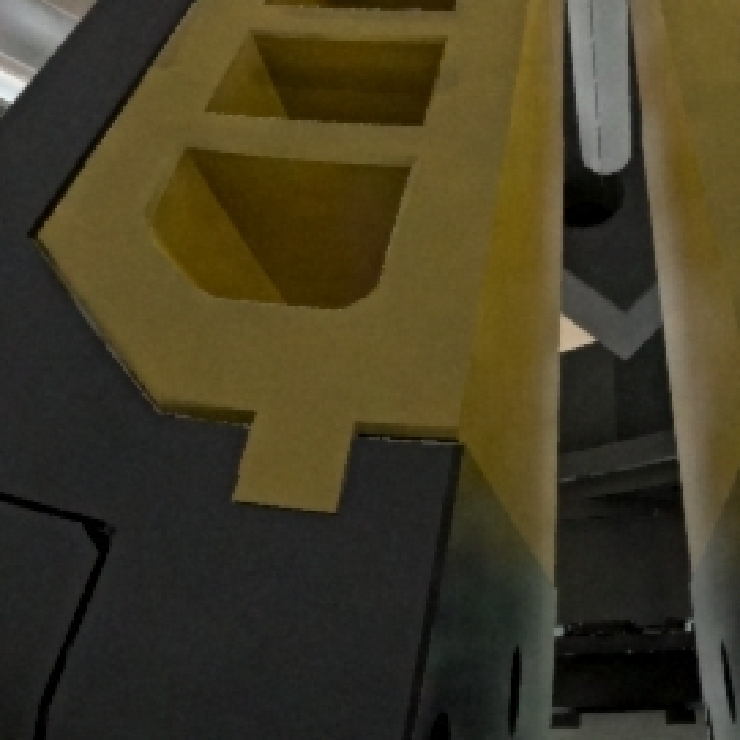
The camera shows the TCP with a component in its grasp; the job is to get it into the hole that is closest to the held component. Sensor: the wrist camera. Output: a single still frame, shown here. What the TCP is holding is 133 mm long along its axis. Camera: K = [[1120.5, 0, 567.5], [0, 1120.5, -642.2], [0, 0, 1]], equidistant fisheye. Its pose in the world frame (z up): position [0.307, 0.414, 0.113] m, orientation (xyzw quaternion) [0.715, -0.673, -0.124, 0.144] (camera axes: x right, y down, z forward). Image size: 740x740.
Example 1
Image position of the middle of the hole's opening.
[581, 192]
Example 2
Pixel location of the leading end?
[606, 156]
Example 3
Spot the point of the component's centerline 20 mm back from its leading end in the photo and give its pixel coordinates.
[601, 72]
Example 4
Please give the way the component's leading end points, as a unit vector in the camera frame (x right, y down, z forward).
[0.05, 0.92, 0.38]
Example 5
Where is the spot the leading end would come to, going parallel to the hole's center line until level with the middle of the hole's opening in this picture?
[607, 202]
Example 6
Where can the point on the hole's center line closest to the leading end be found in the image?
[578, 145]
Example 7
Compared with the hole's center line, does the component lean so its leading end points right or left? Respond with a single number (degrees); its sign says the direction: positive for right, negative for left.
+0.6
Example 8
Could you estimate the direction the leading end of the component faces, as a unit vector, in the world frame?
[-0.99, -0.11, 0.00]
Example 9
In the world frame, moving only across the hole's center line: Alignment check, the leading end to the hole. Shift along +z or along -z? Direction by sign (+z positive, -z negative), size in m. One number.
-0.0017
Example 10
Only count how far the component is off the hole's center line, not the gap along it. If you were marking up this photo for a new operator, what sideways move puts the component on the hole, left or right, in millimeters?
Left, 3.1 mm
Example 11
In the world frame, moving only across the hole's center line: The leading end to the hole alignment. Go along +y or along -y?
+y
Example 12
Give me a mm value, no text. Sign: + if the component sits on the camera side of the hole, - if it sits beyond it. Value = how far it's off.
1.7
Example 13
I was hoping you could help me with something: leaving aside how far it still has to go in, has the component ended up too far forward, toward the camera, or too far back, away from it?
forward
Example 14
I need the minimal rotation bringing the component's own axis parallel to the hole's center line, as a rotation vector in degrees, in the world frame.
[0, 0, -1]
